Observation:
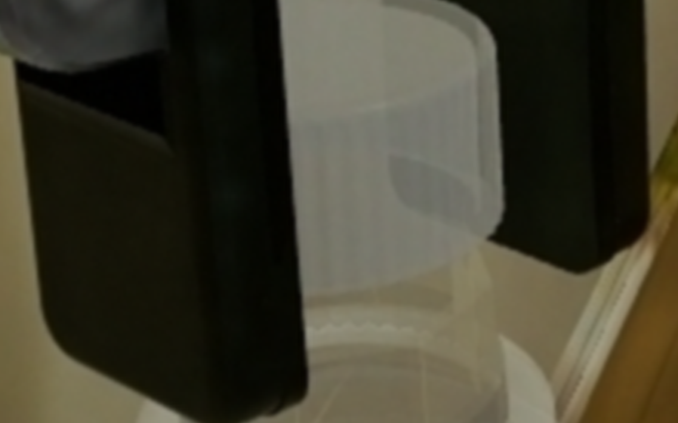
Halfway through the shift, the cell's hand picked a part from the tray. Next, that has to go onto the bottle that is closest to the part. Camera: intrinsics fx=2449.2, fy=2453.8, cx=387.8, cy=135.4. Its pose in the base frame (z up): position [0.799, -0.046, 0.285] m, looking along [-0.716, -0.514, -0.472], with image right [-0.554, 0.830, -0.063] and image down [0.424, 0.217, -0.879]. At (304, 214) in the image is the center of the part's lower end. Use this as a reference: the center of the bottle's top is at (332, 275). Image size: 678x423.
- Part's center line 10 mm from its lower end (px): (297, 85)
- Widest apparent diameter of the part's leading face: 399 px
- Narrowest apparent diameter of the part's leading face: 156 px
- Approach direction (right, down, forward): [0.06, 0.88, 0.47]
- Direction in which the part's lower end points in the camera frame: [0.04, 0.93, 0.36]
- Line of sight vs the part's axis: 67 degrees
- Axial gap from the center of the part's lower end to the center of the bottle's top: 4.5 mm
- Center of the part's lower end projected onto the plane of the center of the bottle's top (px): (309, 266)
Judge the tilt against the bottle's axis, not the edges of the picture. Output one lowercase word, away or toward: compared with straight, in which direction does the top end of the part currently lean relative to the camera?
away
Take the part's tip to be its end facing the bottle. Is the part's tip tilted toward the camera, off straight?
Yes.
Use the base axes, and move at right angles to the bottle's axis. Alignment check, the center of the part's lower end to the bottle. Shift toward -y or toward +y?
+y
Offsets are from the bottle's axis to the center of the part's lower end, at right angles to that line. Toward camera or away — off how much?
1.5 mm away from the camera.
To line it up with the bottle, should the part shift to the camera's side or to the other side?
the camera's side
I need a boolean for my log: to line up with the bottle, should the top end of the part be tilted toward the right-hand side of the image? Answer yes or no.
no
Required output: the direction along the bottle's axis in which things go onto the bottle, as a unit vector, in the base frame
[0.00, 0.00, -1.00]
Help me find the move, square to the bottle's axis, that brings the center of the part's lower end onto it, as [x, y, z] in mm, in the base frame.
[0.1, 2.2, 0.0]
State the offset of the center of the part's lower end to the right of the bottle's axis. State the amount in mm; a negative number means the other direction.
-1.6
